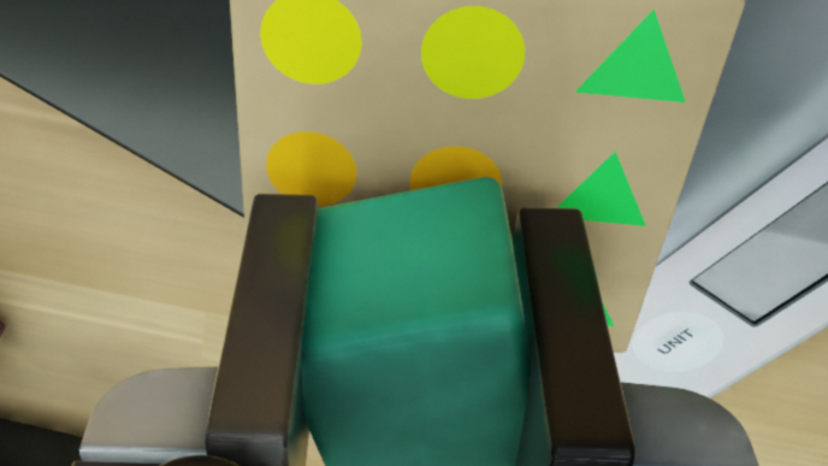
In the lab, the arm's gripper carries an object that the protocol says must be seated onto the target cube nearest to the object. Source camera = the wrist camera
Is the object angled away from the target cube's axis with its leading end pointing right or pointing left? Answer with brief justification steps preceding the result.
Leading end at (415, 266)
20 mm back along its center line: (418, 380)
If it were straight, that would be at (402, 384)
The difference has a component of 15.6 px right
At about 8.86 px/mm, that's 15.6 / 8.86 = 1.8 mm
Its back end leans asin(1.8 / 20) = 5° that way, so its leading end points left
So: Left
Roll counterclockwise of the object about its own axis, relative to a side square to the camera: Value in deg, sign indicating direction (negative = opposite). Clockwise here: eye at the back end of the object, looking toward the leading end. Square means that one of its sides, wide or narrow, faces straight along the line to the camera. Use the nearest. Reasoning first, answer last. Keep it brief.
Across its leading end, its midline runs from (320, 283) to (513, 249)
Square to the camera, that would run from (317, 269) to (514, 263)
So it's rolled about 11° counterclockwise
So: +11
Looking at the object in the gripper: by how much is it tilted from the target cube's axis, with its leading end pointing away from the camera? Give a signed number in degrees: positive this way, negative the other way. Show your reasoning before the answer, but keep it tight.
If it were straight, the object would be seen about 42° from end-on
It's seen about 40° from end-on
Its back end leans 42 - 40 = 2° toward the camera, so its leading end points away from the camera
So: +2
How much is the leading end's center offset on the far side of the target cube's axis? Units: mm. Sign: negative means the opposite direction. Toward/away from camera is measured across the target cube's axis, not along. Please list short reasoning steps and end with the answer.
Leading end at (415, 266), target cube at (455, 184)
Gap along the axis ≈ 5.3 mm
Pushed straight on, it lands at (418, 240)
Its miss has a component of 58.9 px away from the camera
Scale that way ≈ 5.99 px/mm
Offset = 58.9 / 5.99 = 9.8 mm
So: +9.8
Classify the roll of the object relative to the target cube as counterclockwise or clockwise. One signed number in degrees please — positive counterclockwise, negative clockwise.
+17
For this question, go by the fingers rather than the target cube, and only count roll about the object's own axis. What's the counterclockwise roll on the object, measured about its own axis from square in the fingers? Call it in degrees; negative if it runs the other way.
+15
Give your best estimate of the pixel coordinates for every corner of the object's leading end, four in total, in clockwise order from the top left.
(292, 207), (498, 167), (527, 320), (345, 350)
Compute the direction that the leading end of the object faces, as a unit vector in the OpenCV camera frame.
[0.02, -0.64, 0.77]
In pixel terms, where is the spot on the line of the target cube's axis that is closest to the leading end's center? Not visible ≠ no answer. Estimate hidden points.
(453, 210)
